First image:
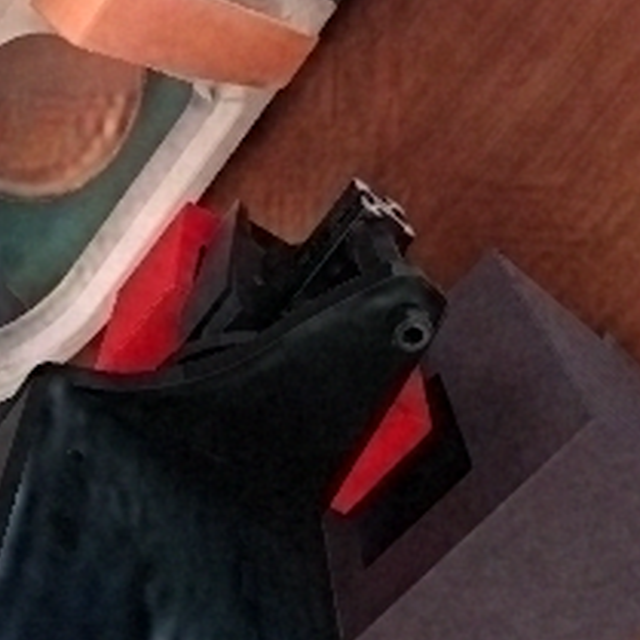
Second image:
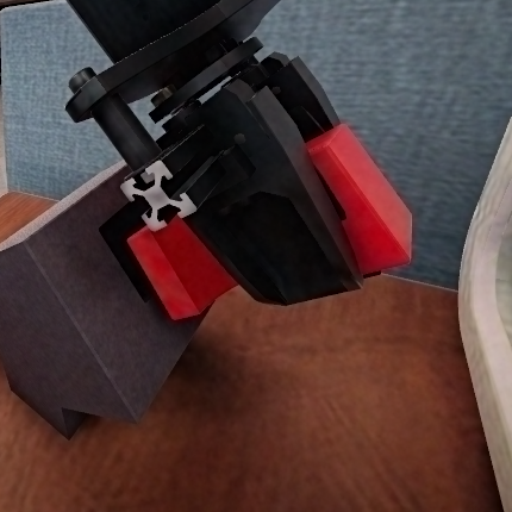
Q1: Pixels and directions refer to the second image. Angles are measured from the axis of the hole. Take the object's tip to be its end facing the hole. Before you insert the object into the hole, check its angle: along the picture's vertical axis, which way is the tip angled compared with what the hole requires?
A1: Down

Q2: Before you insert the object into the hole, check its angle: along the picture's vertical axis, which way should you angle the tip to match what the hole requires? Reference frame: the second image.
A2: Up

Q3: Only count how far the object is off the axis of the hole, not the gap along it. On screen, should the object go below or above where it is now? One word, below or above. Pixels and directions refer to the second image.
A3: above

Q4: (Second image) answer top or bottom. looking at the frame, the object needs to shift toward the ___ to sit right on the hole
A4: top

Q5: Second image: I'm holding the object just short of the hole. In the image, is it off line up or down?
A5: down

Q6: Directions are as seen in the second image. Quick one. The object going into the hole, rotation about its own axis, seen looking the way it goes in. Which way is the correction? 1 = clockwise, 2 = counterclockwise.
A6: 2

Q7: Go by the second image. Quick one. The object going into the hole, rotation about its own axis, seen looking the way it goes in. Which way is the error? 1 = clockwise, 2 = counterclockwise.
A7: 1

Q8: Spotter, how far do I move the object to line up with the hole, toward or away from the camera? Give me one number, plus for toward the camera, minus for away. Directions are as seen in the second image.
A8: +2 mm

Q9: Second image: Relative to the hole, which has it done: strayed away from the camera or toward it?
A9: away

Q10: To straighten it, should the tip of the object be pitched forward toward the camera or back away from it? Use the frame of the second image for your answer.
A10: The tip should be pitched back away from the camera.

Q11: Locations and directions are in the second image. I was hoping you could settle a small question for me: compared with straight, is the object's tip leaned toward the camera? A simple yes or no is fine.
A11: Yes

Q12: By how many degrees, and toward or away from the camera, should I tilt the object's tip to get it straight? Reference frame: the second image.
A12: 5 degrees, away from the camera.
